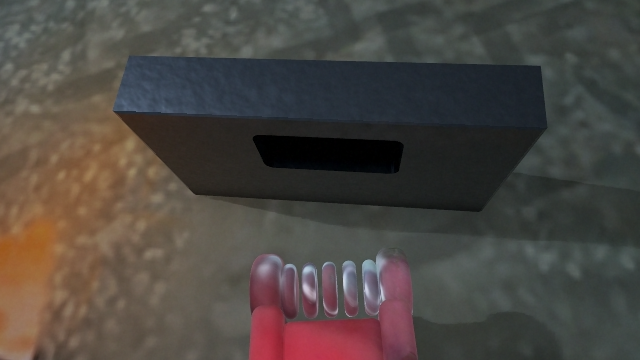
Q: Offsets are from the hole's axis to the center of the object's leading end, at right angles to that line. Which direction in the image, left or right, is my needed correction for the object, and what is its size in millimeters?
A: Left, 3 mm
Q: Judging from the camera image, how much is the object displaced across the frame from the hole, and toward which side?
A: 3 mm toward the right
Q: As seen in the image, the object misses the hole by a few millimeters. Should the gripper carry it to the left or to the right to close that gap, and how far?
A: To the left, 3 mm
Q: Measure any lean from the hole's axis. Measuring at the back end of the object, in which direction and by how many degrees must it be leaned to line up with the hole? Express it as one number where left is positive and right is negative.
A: +6°
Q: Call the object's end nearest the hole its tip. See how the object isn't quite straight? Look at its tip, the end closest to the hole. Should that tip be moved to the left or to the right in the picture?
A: Right
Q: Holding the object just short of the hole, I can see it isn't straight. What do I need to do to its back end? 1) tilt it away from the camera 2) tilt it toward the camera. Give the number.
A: 1
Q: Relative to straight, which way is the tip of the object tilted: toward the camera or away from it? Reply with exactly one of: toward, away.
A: away
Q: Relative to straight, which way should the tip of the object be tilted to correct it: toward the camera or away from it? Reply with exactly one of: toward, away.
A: toward
